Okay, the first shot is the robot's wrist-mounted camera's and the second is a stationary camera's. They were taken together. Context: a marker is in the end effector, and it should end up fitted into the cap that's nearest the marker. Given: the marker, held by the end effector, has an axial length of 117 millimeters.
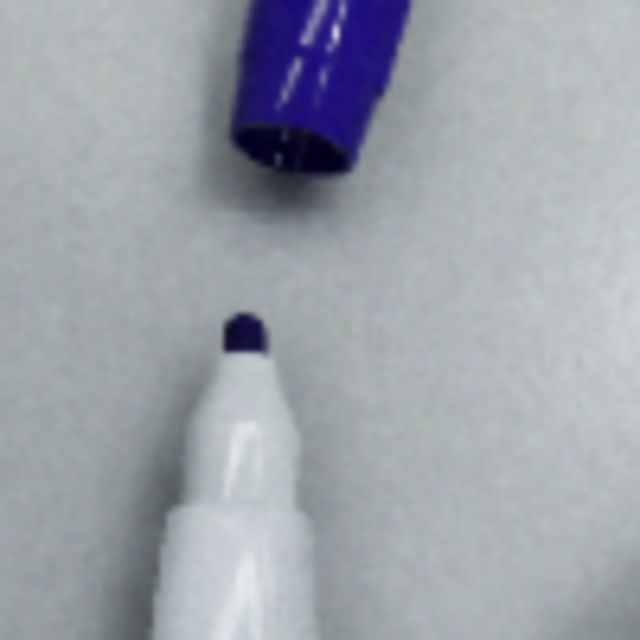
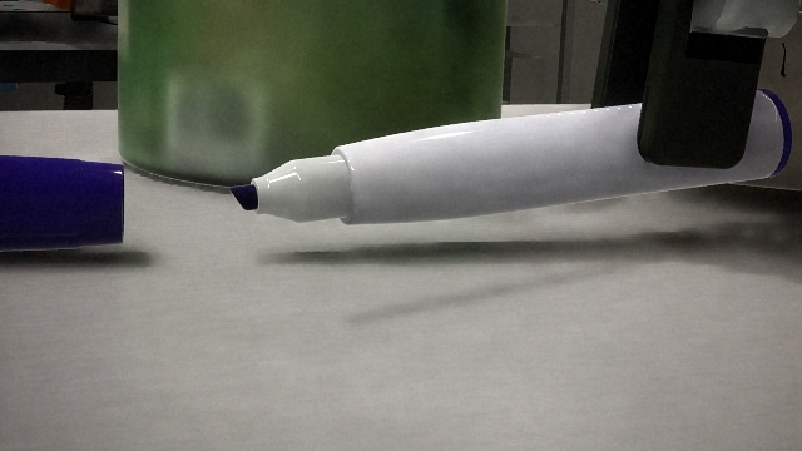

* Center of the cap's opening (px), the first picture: (291, 151)
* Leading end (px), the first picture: (244, 316)
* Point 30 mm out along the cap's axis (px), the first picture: (224, 414)
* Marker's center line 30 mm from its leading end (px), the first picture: (234, 591)
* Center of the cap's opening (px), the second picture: (123, 204)
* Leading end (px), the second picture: (230, 195)
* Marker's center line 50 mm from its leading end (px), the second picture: (477, 164)
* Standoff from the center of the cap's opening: 19.5 mm
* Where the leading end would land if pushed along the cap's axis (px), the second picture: (123, 194)
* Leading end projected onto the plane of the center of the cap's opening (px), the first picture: (288, 143)
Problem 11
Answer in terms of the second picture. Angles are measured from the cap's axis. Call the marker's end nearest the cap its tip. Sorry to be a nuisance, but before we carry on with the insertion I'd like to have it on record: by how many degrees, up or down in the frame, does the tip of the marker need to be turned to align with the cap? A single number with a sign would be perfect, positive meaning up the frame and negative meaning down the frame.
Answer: +7°
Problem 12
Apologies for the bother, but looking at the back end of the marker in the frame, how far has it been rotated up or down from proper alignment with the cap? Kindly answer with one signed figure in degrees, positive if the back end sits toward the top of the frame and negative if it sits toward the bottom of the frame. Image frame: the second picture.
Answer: +7°
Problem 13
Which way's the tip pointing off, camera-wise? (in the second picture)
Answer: Toward the camera.
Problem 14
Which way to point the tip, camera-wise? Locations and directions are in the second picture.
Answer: Away from the camera.
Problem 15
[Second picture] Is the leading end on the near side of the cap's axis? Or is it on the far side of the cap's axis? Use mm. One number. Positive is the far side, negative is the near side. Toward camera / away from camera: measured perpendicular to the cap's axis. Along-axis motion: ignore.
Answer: -0.9
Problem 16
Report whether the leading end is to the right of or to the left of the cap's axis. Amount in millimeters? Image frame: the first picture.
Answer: Left, 0.5 mm
